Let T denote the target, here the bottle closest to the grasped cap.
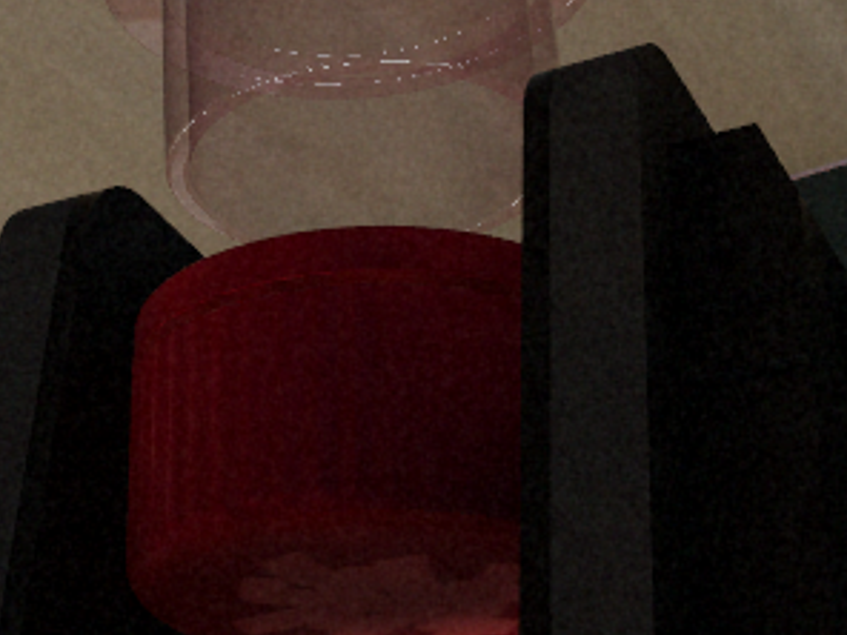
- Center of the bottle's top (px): [368, 168]
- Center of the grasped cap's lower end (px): [384, 338]
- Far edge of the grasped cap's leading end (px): [391, 431]
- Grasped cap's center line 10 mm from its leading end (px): [384, 497]
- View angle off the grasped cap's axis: 65°
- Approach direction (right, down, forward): [-0.07, -0.90, 0.44]
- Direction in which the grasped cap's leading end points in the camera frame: [0.00, -0.90, 0.44]
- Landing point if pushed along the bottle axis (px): [372, 170]
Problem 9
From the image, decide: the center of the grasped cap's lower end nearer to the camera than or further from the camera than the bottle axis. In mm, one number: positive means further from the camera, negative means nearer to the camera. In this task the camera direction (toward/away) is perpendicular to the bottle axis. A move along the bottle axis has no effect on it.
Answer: 0.2
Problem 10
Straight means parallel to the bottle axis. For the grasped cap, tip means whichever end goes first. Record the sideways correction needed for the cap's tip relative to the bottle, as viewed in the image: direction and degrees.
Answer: Left, 4°
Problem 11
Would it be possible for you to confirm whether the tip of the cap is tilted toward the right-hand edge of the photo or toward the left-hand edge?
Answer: It is tilted toward the right-hand edge.
